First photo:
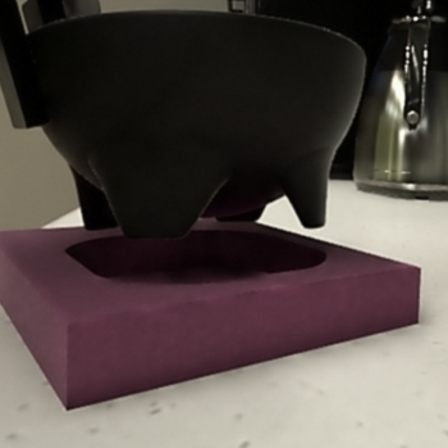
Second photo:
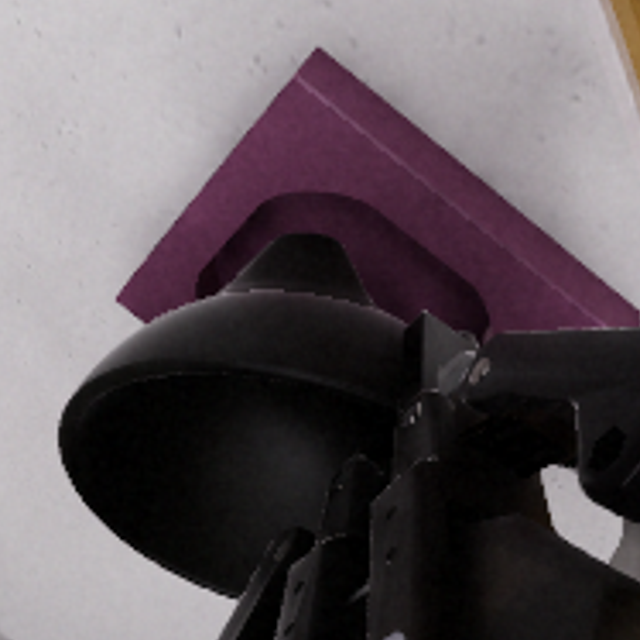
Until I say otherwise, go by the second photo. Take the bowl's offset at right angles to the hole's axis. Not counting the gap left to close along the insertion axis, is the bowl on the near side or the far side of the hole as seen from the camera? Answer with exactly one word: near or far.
far

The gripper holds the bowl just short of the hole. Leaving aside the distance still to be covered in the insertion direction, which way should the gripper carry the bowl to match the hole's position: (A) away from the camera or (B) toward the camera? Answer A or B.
B

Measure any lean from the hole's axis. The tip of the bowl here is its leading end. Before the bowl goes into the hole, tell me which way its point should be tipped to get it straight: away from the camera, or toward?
Away

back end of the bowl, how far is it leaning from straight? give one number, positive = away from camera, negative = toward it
+3°

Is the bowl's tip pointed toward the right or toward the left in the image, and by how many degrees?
Toward the left, 6°

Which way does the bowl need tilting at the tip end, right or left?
Right

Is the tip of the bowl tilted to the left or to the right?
The tip is tilted to the left.
